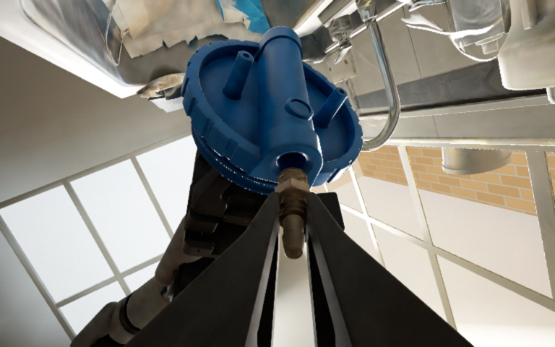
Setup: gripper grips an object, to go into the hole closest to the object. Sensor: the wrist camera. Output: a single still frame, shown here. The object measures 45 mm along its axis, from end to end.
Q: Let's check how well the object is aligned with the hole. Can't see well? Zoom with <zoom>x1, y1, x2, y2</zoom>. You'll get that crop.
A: <zoom>230, 110, 430, 310</zoom>
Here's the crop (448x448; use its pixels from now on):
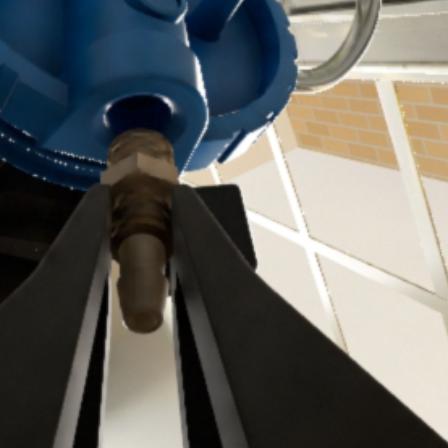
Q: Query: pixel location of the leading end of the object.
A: (140, 154)
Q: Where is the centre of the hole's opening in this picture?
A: (139, 125)
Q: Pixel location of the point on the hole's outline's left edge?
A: (96, 129)
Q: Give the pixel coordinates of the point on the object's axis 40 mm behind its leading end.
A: (142, 298)
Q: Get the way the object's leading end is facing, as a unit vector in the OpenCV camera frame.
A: [0.03, -0.54, 0.84]
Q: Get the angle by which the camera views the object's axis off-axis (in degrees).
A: 34°
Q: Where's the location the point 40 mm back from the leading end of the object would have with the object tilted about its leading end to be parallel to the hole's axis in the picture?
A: (159, 343)
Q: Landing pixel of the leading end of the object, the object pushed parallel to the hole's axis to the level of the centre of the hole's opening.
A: (139, 142)
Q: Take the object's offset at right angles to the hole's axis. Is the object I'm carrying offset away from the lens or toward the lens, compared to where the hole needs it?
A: It's offset away from the lens.
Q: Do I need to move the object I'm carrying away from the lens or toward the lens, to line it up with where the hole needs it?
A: I need to move it toward the lens.
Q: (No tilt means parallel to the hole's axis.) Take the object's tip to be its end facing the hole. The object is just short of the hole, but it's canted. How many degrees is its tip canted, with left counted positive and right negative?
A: -3°
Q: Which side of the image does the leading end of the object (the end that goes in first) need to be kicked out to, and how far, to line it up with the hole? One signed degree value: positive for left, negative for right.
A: 3°
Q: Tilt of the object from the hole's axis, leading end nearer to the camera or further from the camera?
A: Further
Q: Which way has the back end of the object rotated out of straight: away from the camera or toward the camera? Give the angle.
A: Toward the camera, 18°
